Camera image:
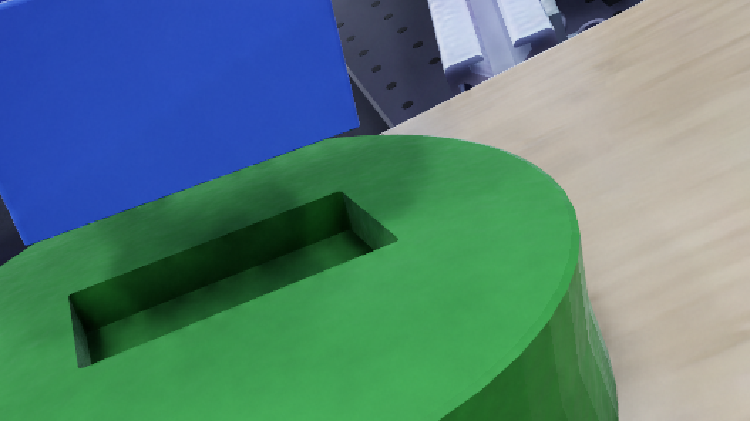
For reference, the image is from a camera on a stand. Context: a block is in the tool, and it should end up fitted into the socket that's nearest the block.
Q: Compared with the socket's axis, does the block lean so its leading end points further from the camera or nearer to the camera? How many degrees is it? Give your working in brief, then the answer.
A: If it were straight, the block would be seen about 73° from end-on
It's seen about 72° from end-on
Its rear end leans 73 - 72 = 1° nearer to the camera, so its leading end points further from the camera
Final answer: Further, 1 degree
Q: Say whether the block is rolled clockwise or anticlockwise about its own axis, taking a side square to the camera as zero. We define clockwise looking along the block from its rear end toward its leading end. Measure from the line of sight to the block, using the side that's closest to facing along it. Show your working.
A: Across its leading end, its midline runs from (23, 216) to (333, 108)
Square to the camera, that would run from (24, 211) to (336, 111)
So it's rolled about 5° anticlockwise
Final answer: Anticlockwise
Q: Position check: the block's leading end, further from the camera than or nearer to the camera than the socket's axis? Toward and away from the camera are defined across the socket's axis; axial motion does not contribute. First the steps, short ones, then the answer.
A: Leading end at (184, 160), socket at (225, 268)
Gap along the axis ≈ 25.8 mm
Pushed straight in, it lands at (224, 273)
Its miss has a component of 3.5 px nearer to the camera
Scale that way ≈ 2.05 px/mm
Offset = 3.5 / 2.05 = 1.7 mm
Final answer: Nearer
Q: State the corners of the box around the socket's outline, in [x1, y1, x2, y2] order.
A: [68, 190, 400, 369]
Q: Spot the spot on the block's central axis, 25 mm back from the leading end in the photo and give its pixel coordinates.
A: (140, 34)
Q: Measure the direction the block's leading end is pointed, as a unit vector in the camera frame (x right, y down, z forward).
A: [0.24, 0.85, 0.46]
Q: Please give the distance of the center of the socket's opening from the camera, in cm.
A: 17.2 cm
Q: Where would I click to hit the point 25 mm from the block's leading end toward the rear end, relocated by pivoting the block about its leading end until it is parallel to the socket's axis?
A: (139, 34)
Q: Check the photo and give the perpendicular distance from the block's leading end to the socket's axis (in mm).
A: 1.8 mm
